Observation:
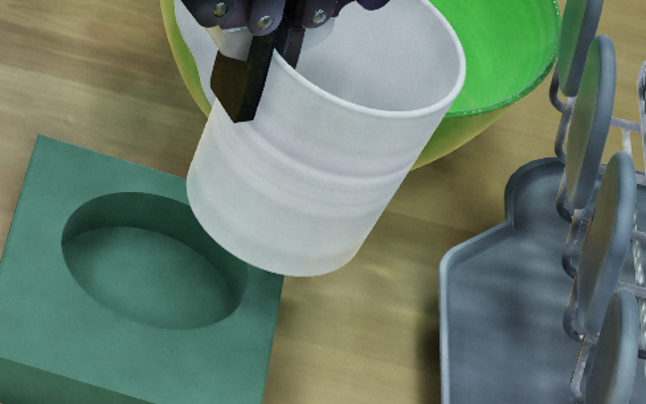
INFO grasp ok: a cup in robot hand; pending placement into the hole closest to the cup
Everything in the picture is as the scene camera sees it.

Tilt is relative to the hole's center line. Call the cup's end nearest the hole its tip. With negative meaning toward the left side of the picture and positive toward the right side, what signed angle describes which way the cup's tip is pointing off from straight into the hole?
-3°
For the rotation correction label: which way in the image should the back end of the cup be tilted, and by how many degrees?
Left, 3°
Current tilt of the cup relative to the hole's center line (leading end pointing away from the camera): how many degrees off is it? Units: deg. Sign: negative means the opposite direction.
1
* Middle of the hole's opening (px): (155, 259)
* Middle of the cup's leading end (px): (273, 208)
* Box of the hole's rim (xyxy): [61, 192, 248, 329]
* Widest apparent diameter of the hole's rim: 194 px
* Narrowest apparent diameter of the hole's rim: 128 px
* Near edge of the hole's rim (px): (130, 320)
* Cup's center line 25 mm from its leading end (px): (298, 158)
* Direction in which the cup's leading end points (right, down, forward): [-0.31, 0.65, 0.69]
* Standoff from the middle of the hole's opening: 35.9 mm
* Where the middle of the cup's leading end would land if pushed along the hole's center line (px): (244, 281)
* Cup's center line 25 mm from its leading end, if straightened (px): (295, 156)
